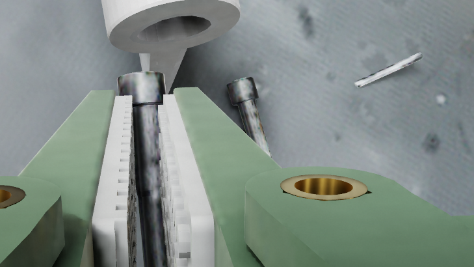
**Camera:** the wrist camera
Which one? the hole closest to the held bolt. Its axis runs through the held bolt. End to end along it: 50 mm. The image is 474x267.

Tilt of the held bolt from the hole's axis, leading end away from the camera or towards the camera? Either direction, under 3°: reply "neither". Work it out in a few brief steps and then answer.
If it were straight, the held bolt would be seen about 73° from end-on
It's seen about 77° from end-on
Its rear end leans 77 - 73 = 4° away from the camera, so its leading end points towards the camera
So: Towards
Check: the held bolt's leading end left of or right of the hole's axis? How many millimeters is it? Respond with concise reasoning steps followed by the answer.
Leading end at (140, 74), hole at (174, 28)
Gap along the axis ≈ 7.9 mm
Pushed straight in, it lands at (133, 35)
Its miss has a component of 41.7 px left
Scale that way ≈ 5.13 px/mm
Offset = 41.7 / 5.13 = 8.1 mm
So: Left, 8.1 mm
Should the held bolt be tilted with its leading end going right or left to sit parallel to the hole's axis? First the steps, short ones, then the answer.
Leading end at (140, 74)
30 mm back along its center line: (155, 229)
If it were straight, that would be at (167, 227)
The difference has a component of 13.0 px left
At about 5.29 px/mm, that's 13.0 / 5.29 = 2.5 mm
Its rear end leans asin(2.5 / 30) = 5° that way, so its leading end points right
So: Left
